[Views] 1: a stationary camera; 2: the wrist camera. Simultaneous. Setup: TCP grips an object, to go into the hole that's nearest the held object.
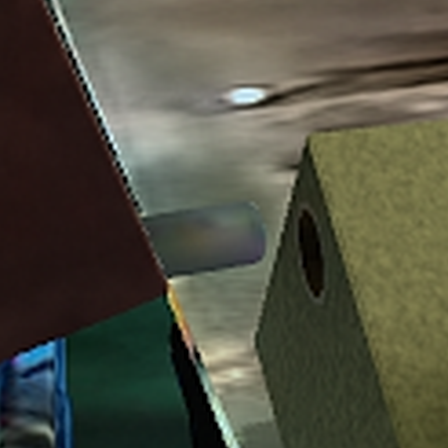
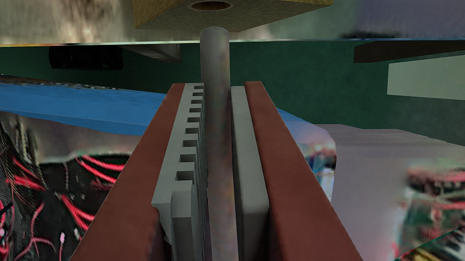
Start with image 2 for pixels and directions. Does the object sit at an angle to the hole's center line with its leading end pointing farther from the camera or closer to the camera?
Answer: Closer
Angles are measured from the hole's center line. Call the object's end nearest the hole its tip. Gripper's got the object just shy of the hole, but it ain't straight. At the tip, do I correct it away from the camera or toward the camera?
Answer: Away
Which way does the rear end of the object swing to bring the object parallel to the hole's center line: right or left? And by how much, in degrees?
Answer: Right, 0.4 degrees
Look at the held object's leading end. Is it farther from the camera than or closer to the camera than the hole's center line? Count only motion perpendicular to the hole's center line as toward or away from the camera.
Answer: Closer
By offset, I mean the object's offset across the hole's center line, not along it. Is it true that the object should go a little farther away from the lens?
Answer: Yes
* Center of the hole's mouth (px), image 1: [311, 253]
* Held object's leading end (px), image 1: [264, 229]
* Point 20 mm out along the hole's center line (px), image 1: [117, 278]
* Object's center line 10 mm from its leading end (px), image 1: [167, 248]
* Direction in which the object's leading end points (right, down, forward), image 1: [0.94, -0.24, 0.25]
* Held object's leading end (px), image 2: [213, 26]
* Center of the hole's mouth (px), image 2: [211, 6]
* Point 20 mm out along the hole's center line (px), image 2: [216, 96]
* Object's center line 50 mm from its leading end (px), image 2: [225, 237]
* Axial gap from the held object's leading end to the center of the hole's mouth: 0.0050 m
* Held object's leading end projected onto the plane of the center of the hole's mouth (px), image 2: [212, 2]
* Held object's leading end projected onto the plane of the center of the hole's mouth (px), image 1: [312, 223]
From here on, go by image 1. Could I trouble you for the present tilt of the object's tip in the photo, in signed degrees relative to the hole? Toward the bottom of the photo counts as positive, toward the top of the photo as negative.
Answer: -4.1°
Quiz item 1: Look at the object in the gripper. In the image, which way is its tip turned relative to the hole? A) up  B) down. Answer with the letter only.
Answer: A
